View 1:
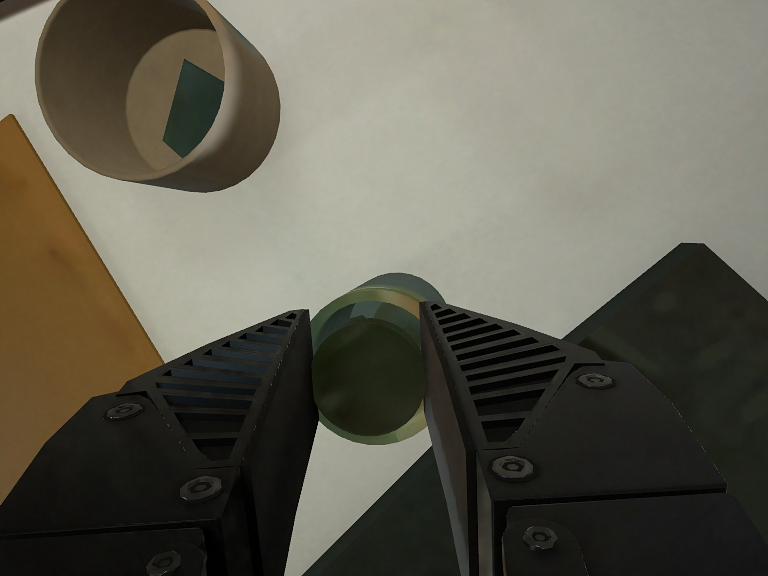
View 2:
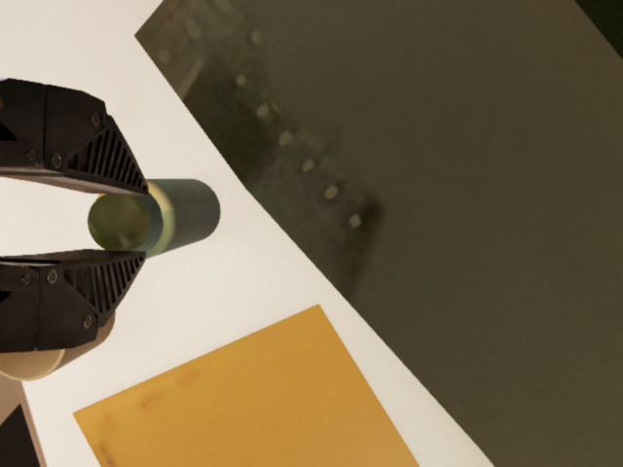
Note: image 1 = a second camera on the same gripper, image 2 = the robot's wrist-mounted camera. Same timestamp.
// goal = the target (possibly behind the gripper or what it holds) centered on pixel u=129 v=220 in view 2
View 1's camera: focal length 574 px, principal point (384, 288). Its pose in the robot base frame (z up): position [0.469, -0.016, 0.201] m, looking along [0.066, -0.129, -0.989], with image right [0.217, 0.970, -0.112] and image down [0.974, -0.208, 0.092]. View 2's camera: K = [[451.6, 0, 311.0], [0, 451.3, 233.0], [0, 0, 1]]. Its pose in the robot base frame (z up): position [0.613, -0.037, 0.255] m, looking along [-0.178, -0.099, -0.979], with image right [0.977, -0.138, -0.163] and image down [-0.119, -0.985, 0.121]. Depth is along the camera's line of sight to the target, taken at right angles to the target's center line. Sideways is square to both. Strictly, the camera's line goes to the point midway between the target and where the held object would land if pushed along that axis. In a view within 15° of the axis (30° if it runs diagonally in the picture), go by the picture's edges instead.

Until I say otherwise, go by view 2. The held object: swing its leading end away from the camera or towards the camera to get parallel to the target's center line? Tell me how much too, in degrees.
Towards, 4°
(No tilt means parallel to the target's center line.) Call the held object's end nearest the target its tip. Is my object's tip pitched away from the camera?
Yes.
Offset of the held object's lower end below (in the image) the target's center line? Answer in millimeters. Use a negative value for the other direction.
0.0
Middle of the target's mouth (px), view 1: (372, 368)
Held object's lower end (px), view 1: (370, 372)
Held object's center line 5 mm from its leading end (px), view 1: (367, 379)
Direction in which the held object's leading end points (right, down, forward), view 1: [0.10, -0.15, 0.98]
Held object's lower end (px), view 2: (123, 221)
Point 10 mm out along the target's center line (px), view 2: (116, 222)
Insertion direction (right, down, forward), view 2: [0.16, -0.12, 0.98]
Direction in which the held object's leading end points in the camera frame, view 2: [0.10, -0.11, 0.99]
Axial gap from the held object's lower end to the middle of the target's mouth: 4.4 mm
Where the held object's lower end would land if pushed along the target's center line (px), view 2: (128, 220)
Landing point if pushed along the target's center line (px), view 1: (372, 368)
